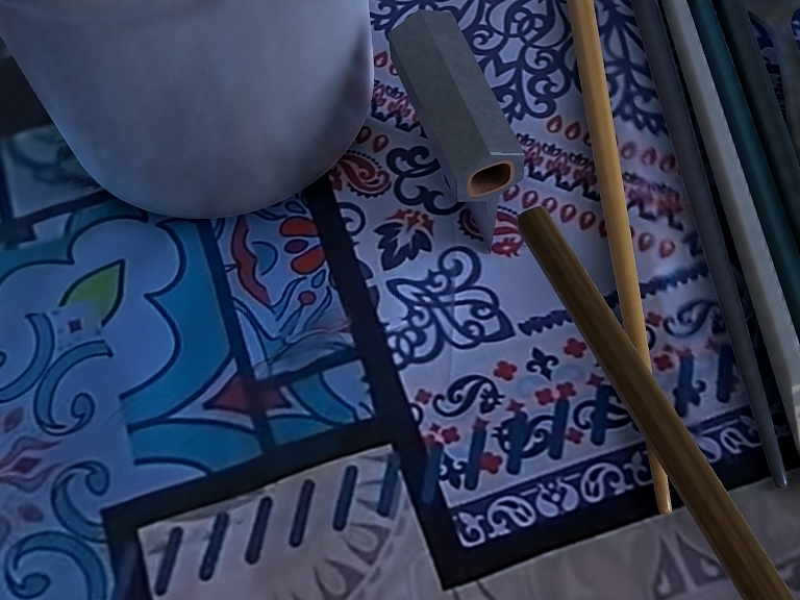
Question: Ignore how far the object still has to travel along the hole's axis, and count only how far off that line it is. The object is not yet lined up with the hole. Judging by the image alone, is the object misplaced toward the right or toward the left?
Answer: Toward the right
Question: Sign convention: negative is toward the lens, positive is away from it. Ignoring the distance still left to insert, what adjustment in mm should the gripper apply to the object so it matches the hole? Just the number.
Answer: 1.7
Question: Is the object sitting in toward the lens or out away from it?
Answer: in
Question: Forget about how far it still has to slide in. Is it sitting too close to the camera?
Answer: Yes
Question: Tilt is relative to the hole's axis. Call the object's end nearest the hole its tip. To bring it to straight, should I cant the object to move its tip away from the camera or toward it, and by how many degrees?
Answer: Tip toward the camera, 10.1°
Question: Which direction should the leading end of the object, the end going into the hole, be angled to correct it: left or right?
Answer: right
